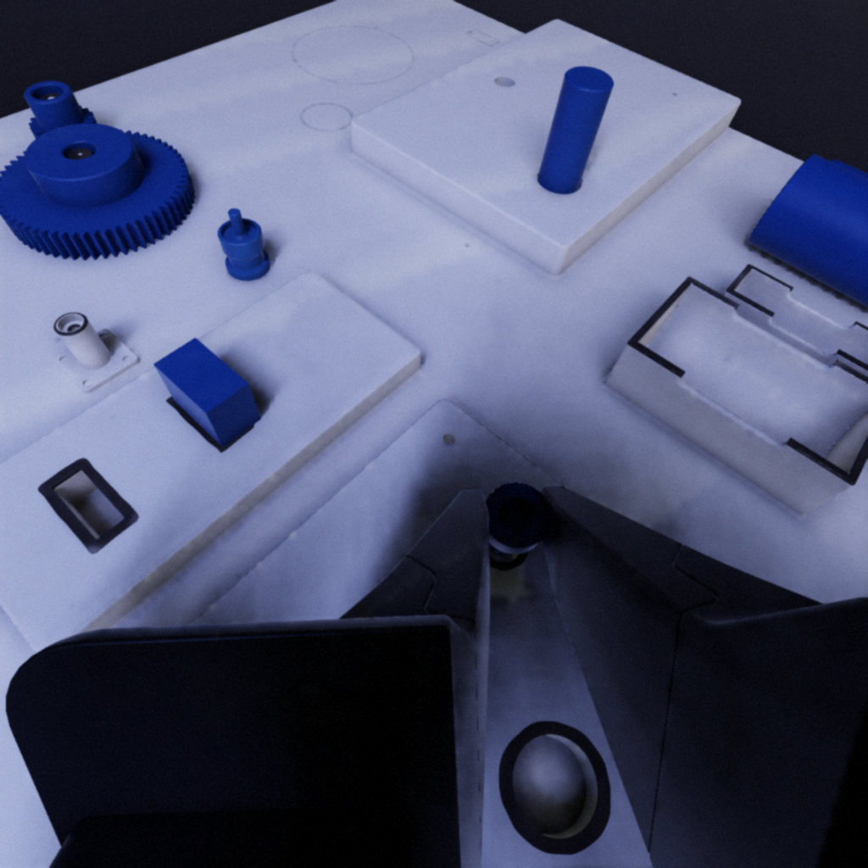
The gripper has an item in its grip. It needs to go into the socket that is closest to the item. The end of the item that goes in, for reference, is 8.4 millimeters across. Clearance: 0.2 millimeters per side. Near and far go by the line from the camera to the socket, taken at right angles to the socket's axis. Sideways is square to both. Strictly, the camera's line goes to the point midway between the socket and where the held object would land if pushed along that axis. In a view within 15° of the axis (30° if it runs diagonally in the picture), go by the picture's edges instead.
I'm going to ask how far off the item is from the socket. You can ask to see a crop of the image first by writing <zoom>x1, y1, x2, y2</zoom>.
<zoom>450, 450, 580, 580</zoom>
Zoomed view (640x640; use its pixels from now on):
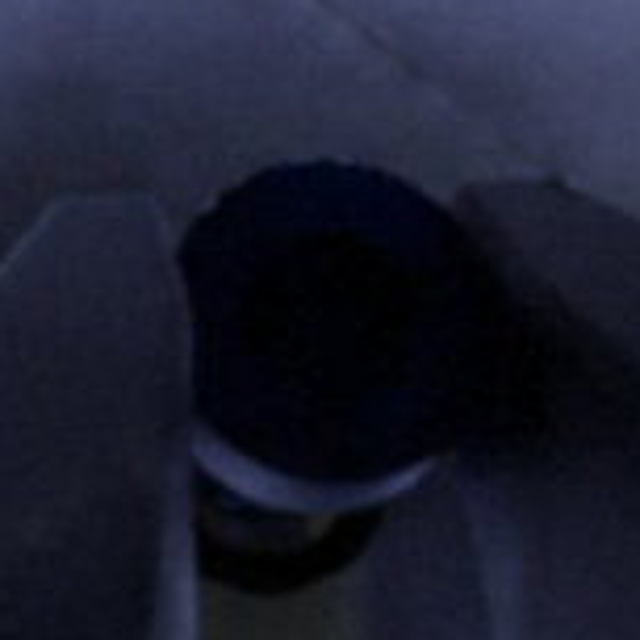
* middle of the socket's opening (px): (259,466)
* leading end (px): (261,443)
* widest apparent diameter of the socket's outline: 183 px
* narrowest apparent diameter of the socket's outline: 165 px
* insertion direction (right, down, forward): [-0.07, 0.52, 0.85]
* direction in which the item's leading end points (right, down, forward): [0.04, 0.34, 0.94]
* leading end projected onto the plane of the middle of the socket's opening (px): (251,462)

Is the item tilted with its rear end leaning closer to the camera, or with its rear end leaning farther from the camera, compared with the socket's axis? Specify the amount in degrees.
closer, 14°

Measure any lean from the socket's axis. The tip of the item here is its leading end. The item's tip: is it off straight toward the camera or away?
Away, by 14°.
